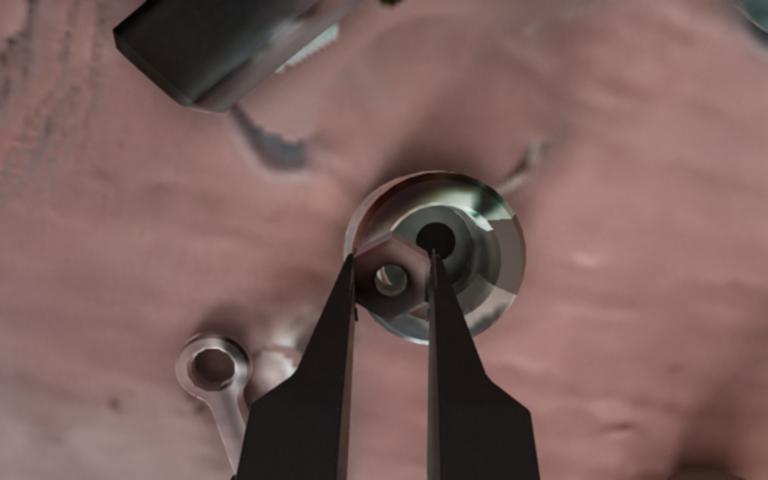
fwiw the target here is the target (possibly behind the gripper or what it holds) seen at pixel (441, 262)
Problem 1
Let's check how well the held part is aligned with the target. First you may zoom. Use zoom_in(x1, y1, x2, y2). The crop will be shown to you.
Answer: zoom_in(220, 50, 600, 430)
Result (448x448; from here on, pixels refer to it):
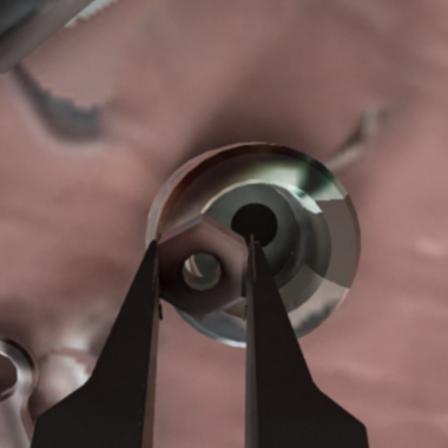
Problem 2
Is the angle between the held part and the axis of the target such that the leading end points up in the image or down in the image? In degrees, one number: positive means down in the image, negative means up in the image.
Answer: +1
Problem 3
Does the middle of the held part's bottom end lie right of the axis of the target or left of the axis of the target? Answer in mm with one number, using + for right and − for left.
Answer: -11.0
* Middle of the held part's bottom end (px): [201, 258]
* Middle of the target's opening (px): [260, 250]
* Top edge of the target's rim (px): [262, 179]
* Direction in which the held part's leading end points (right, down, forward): [0.02, -0.16, 0.99]
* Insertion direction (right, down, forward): [-0.07, -0.17, 0.98]
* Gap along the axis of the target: 5.4 mm
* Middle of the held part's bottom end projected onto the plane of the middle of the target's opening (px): [199, 251]
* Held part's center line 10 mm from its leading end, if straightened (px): [207, 273]
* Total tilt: 5°
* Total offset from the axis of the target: 11.0 mm
